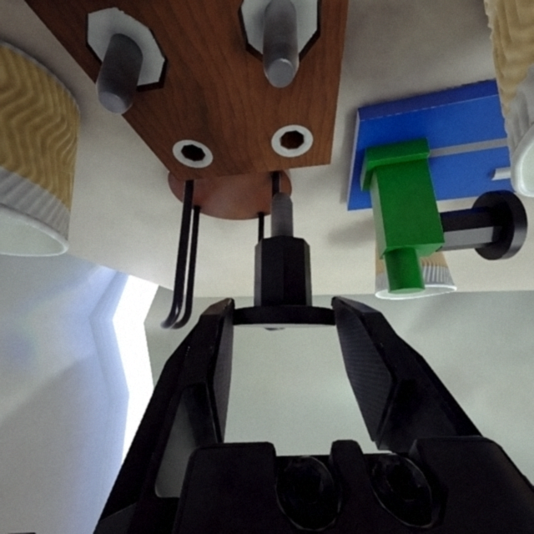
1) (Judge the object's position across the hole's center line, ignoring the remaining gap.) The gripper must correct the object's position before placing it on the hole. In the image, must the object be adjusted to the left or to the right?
To the right
